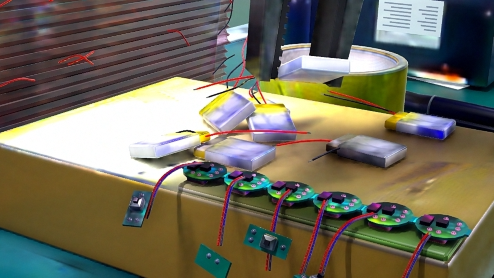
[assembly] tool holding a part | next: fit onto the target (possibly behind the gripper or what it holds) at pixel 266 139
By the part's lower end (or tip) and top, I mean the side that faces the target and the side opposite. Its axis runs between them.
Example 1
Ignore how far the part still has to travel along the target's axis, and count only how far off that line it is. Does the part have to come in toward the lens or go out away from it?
out

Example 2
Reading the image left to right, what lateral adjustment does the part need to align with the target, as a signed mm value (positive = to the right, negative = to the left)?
+4 mm

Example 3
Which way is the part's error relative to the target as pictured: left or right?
Left

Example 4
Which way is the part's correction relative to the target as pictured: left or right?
Right

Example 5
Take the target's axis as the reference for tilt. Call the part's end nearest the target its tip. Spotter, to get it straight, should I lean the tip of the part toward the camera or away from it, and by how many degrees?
Away from the camera, 24°
